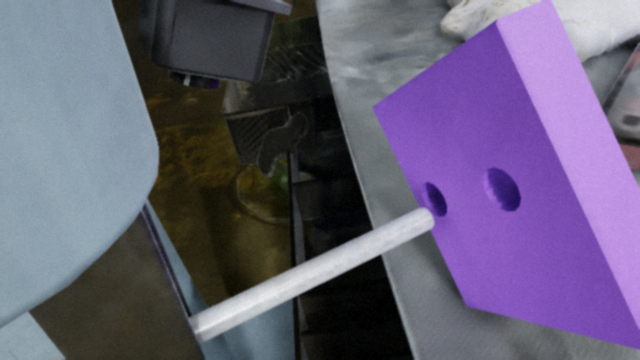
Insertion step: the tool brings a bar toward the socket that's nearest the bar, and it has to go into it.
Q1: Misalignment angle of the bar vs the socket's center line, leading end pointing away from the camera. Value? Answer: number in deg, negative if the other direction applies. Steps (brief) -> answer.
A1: If it were straight, the bar would be seen about 62° from end-on
It's seen about 63° from end-on
Its rear end leans 63 - 62 = 1° away from the camera, so its leading end points toward the camera
So: -1

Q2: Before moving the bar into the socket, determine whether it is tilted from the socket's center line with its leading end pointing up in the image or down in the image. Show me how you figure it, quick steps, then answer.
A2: Leading end at x=428, y=216
50 mm back along its center line: x=313, y=271
If it were straight, that would be at x=317, y=279
The difference has a component of 9.2 px up in the image
At about 2.88 px/mm, that's 9.2 / 2.88 = 3.2 mm
Its rear end leans asin(3.2 / 50) = 4° that way, so its leading end points down in the image
So: down

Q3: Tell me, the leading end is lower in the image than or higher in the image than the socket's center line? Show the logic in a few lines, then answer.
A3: Leading end at x=428, y=216, socket at x=433, y=199
Gap along the axis ≈ 6.0 mm
Pushed straight in, it lands at x=440, y=210
Its miss has a component of 12.4 px down in the image
Scale that way ≈ 2.6 px/mm
Offset = 12.4 / 2.6 = 4.8 mm
So: lower

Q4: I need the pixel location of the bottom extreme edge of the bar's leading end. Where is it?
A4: x=434, y=227

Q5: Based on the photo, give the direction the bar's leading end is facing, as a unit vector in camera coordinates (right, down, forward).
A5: [0.89, -0.36, 0.29]

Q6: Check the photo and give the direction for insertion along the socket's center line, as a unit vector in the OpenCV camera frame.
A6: [0.86, -0.41, 0.31]

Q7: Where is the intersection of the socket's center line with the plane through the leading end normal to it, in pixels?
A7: x=422, y=206

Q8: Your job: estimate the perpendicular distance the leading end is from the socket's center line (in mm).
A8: 4.8
